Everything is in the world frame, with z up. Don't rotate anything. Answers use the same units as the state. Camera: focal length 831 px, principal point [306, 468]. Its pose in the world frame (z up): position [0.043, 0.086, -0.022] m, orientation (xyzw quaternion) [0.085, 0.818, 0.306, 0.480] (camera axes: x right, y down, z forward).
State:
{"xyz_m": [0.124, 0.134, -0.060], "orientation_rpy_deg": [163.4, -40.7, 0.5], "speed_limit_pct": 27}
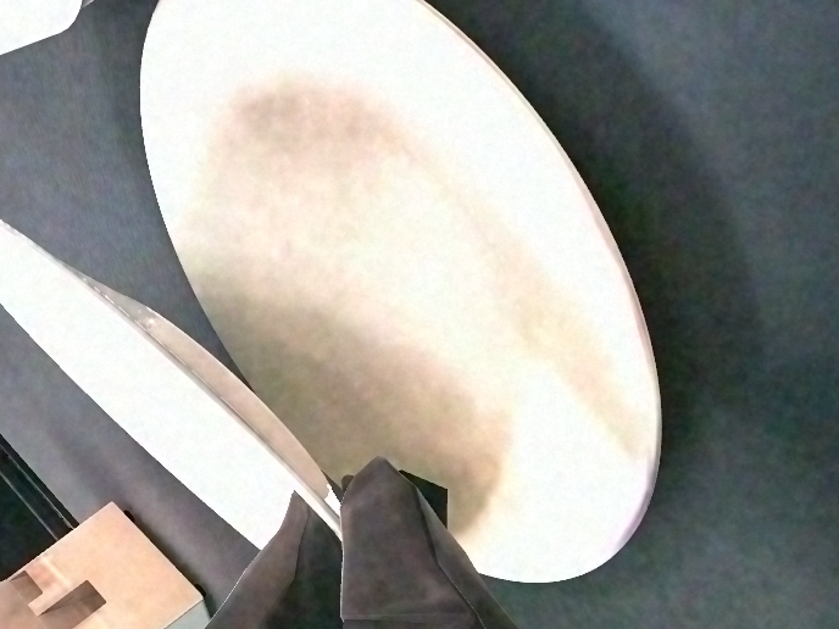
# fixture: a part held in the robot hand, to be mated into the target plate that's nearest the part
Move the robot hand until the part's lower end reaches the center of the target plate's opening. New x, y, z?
[0.103, 0.128, -0.077]
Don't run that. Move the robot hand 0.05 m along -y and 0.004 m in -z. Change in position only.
[0.000, -0.050, -0.004]
